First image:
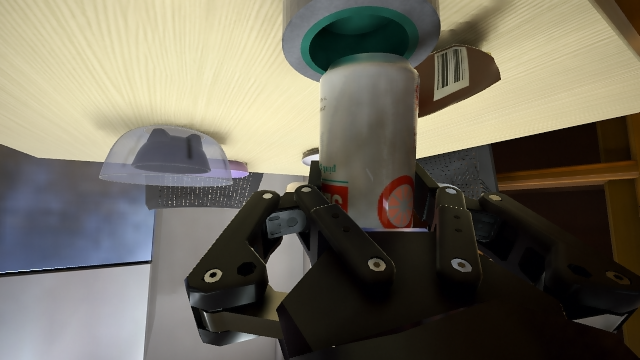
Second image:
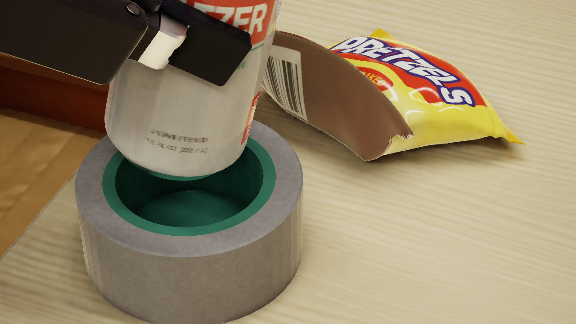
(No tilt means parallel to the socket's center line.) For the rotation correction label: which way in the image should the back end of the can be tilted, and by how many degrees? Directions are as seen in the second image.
Left, 13°
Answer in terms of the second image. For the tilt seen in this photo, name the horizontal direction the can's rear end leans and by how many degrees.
Right, 13°
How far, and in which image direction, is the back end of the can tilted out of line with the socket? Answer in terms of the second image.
13° to the right
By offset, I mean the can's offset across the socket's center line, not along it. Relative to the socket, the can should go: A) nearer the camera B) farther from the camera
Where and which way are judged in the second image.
A
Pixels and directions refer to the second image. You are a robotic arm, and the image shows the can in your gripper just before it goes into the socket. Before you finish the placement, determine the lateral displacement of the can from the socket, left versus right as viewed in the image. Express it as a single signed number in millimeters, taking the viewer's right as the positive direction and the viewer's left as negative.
-5.8 mm
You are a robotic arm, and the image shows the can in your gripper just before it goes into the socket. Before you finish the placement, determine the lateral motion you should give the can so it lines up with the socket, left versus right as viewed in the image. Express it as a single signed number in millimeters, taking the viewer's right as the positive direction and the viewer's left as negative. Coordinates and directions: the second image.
+5.8 mm
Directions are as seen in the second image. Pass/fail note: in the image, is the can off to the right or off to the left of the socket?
Off to the left
